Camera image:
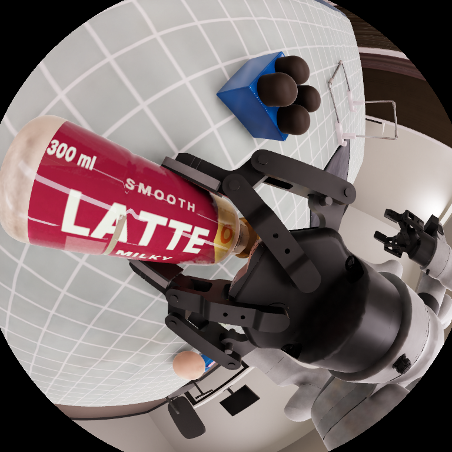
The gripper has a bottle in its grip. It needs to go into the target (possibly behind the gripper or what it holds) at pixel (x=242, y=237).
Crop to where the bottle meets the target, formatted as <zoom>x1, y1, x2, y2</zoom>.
<zoom>60, 120, 250, 310</zoom>
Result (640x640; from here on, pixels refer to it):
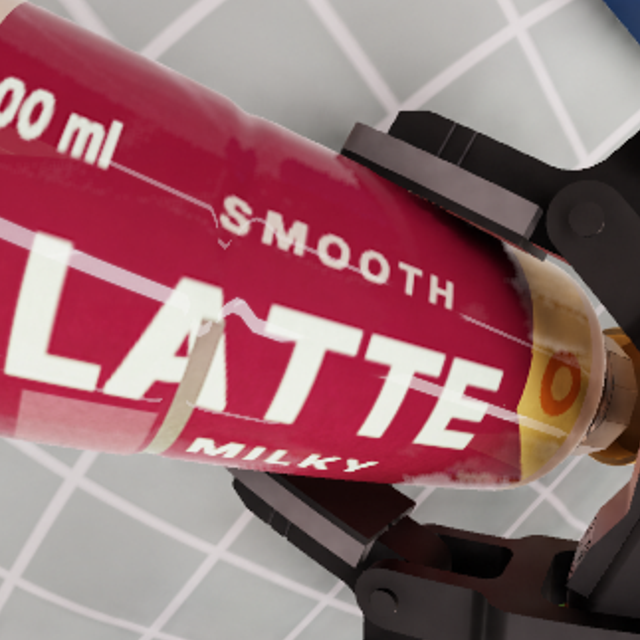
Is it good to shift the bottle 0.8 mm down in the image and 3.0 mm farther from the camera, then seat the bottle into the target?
Not yet. That move goes the wrong way. Tilt the bottle's tail end 8 degrees down in the image and 11 degrees farther from the camera, pivoting on its leading end. Move the bottle 0.8 mm down in the image and 3.0 mm closer to the camera. Then push it straight in.
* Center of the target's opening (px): (613, 396)
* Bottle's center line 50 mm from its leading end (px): (459, 359)
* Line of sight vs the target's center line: 40 degrees
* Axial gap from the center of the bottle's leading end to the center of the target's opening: 10.0 mm
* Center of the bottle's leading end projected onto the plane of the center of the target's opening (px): (605, 393)
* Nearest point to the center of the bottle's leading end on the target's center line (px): (590, 396)
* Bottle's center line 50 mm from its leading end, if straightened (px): (431, 390)
